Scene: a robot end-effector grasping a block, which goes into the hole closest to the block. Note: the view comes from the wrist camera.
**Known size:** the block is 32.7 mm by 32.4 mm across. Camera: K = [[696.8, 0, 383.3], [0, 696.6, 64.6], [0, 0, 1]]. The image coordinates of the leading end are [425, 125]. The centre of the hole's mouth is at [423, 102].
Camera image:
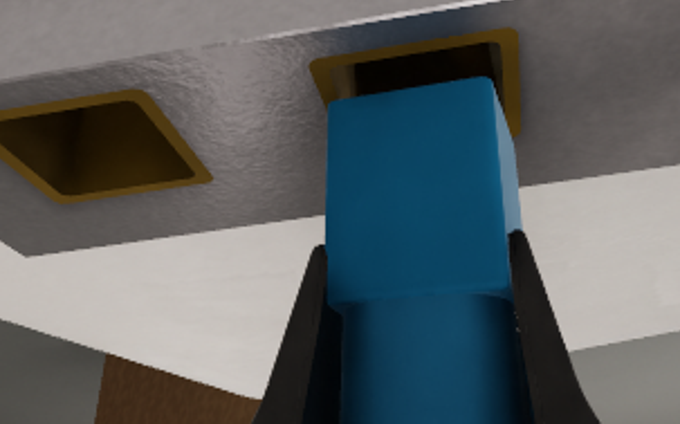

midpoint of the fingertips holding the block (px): [426, 255]
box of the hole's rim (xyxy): [326, 39, 506, 152]
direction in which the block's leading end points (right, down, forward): [-0.01, -0.84, 0.54]
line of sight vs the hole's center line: 56°
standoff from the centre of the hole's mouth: 6 mm
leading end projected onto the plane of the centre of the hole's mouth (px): [422, 103]
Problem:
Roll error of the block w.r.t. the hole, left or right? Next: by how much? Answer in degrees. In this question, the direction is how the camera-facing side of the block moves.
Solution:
left, 7°
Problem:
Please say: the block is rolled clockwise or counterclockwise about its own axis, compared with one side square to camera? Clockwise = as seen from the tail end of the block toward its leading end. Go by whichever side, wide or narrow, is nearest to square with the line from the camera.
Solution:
counterclockwise
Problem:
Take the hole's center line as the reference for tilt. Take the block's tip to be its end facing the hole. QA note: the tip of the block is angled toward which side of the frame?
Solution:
Right
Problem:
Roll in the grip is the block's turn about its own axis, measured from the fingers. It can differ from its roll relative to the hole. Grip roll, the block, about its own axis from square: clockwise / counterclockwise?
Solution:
counterclockwise
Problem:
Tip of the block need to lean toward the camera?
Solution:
No
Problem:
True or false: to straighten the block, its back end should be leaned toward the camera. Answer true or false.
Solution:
true
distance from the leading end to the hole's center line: 1 mm
